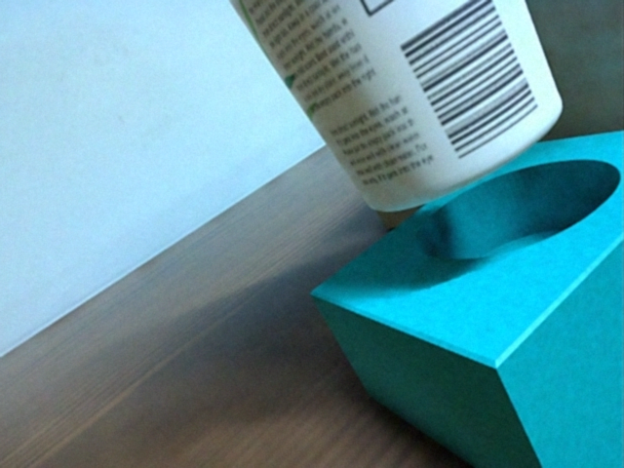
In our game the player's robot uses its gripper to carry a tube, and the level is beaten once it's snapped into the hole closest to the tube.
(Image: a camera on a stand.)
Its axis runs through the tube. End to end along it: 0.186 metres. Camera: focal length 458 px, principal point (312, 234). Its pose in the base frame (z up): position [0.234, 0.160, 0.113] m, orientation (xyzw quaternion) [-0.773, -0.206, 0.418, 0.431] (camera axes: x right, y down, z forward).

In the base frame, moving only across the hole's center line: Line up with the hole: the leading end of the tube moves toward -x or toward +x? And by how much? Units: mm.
-x, 0.5 mm
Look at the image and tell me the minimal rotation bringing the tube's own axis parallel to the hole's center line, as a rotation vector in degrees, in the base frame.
[-3, 4, 0]
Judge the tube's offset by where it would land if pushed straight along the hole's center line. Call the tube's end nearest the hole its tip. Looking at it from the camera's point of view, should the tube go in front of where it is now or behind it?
behind
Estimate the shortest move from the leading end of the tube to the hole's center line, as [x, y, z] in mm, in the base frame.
[-0.5, 11.3, 0.0]
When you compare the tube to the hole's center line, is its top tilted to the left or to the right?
Left
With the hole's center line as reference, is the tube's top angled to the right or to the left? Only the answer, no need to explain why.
Left
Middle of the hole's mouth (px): (506, 206)
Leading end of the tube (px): (457, 157)
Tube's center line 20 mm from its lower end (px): (418, 84)
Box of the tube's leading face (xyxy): [370, 102, 564, 214]
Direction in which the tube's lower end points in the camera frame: [0.53, 0.81, 0.25]
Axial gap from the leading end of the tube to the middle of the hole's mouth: 20.6 mm
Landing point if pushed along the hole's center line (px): (487, 228)
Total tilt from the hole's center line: 4.5 degrees
